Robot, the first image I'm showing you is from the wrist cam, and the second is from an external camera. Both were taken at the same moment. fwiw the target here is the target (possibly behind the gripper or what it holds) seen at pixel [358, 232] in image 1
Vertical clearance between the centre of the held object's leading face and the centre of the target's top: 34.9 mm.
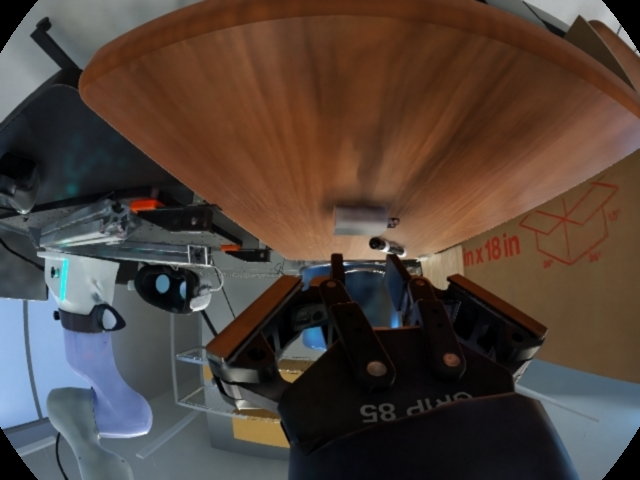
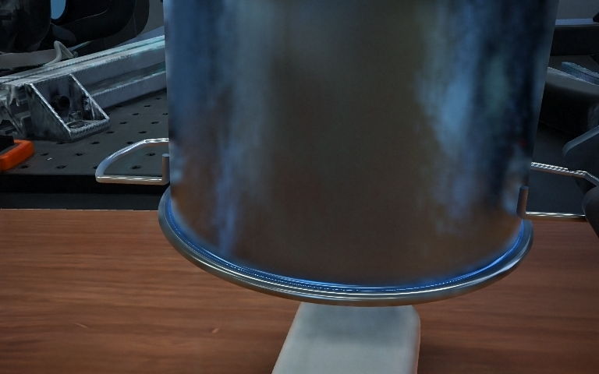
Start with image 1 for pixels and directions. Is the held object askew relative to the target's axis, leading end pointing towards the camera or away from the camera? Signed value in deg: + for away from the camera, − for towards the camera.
5

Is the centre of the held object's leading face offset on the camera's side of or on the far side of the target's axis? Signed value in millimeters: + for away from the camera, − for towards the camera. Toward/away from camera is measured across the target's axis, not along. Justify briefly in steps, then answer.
Image 1: leading end at (352, 270), target at (358, 232)
Image 2: leading end at (342, 211), target at (346, 335)
Let g be the gap along the axis, d the offset away from image 1's camera, and s the offset to the right in image 1
s ≈ -6.8 mm
In image 1 it looks 33.9 mm out along the axis: 0.97 g + 0.23 d = 33.9
In image 2 it looks 0.1 mm across the axis (right is positive): -1.0 d - 0.02 s = 0.1
Solving: g = 34.9 mm, d = 0.0 mm
Final answer: 0.0

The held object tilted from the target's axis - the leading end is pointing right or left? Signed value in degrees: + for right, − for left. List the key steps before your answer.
Leading end at (352, 270)
20 mm back along its center line: (352, 292)
If it were straight, that would be at (352, 292)
The difference has a component of 0.3 px right
At about 1.1 px/mm, that's 0.3 / 1.1 = 0.3 mm
Its rear end leans asin(0.3 / 20) = 1° that way, so its leading end points left
Final answer: -1

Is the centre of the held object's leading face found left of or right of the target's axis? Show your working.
Leading end at (352, 270), target at (358, 232)
Gap along the axis ≈ 34.9 mm
Pushed straight on, it lands at (351, 233)
Its miss has a component of 7.3 px left
Scale that way ≈ 1.06 px/mm
Offset = 7.3 / 1.06 = 6.9 mm
Final answer: Left
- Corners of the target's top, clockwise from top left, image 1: (334, 228), (387, 229), (379, 236), (332, 236)
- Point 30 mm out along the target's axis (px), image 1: (359, 264)
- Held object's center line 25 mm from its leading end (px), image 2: (348, 123)
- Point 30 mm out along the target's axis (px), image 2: (343, 239)
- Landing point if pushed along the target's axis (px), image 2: (346, 322)

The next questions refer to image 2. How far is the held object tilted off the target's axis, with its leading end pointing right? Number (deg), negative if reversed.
-5

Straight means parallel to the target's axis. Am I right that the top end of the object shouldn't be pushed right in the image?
Yes
